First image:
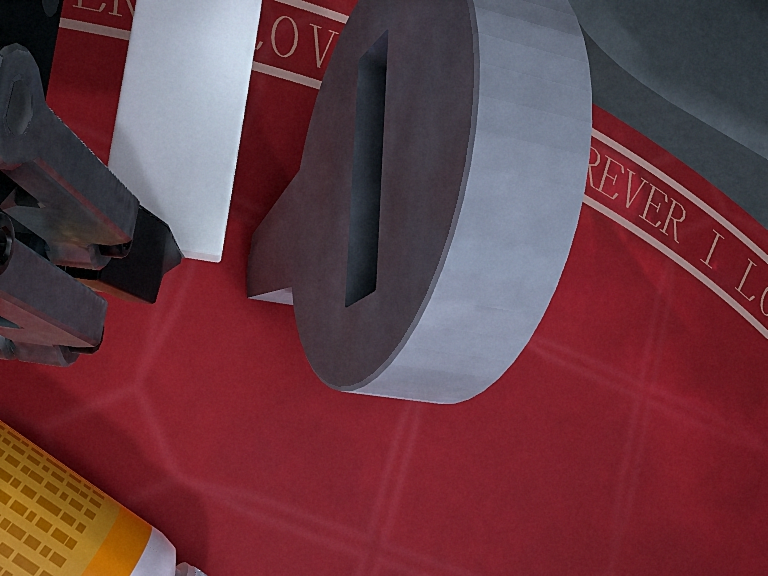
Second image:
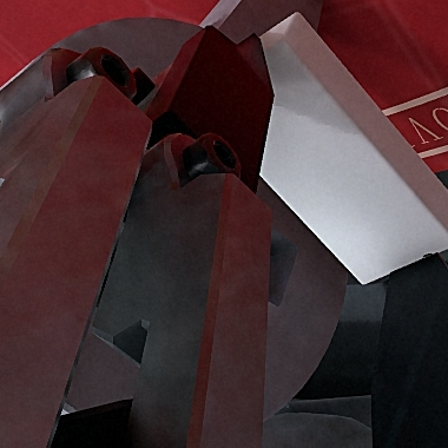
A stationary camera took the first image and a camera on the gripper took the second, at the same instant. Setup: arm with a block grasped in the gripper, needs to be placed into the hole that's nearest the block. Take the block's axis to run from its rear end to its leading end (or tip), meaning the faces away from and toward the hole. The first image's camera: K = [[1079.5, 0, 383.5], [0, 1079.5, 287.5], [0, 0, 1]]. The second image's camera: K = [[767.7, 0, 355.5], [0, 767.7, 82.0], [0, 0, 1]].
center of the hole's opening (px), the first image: (366, 167)
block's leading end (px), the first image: (241, 131)
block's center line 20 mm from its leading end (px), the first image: (134, 112)
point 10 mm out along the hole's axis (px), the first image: (319, 157)
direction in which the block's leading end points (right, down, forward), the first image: [0.98, 0.16, 0.14]
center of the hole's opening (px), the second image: (195, 213)
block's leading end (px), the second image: (287, 180)
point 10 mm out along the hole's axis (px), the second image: (223, 202)
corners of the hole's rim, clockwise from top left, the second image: (105, 110), (299, 247), (279, 307), (68, 171)
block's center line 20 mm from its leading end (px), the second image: (370, 135)
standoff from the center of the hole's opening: 25.0 mm
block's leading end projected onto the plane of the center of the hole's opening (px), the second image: (212, 209)
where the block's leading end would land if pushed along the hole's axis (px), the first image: (361, 157)
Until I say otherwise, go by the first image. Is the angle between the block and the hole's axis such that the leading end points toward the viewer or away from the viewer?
toward
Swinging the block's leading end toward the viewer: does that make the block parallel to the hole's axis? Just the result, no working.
no
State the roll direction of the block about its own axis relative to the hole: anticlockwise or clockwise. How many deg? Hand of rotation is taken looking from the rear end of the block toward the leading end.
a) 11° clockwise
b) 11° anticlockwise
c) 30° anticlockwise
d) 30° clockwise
a
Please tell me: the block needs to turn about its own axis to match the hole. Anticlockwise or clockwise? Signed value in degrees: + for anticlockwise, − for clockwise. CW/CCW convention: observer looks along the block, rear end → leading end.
+11
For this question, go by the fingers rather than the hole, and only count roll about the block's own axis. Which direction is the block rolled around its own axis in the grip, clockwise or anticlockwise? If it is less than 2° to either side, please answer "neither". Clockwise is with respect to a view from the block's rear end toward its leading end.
neither
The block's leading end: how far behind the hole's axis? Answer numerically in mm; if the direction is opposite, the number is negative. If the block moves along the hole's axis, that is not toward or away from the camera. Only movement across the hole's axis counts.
+3.9
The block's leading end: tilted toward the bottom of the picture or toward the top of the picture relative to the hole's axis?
up
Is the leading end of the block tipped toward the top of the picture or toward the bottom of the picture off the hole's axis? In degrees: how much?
up, 2°
